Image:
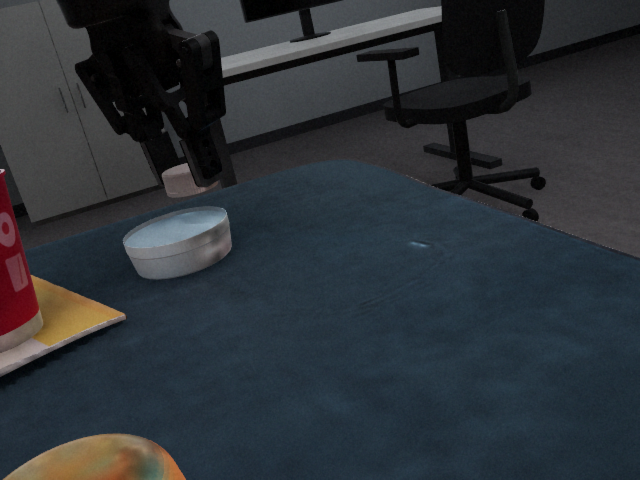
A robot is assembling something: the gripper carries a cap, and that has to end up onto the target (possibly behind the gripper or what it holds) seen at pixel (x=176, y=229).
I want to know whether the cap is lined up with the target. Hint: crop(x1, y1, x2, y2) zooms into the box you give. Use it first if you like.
crop(90, 90, 360, 360)
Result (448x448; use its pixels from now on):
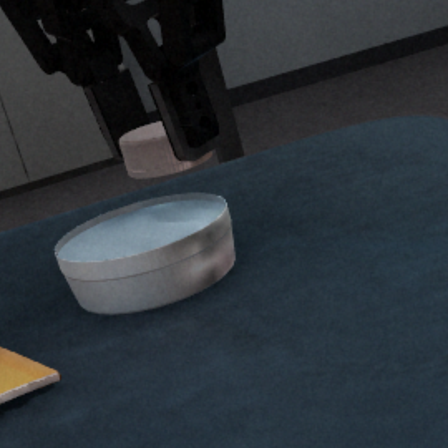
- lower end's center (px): (170, 164)
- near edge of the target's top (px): (149, 258)
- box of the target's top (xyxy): [58, 200, 227, 268]
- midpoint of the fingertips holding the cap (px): (163, 141)
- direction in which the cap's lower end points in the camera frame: [0.20, 0.92, 0.34]
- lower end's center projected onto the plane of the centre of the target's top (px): (185, 212)

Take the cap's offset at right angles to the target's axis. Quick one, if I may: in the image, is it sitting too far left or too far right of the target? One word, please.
right

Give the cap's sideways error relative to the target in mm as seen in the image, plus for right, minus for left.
+20 mm

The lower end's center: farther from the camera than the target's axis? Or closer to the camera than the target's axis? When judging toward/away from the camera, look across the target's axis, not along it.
farther

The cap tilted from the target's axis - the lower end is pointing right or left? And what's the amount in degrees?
left, 1°

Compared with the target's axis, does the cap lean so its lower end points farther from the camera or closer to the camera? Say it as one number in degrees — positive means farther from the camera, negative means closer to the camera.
-1
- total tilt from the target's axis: 1°
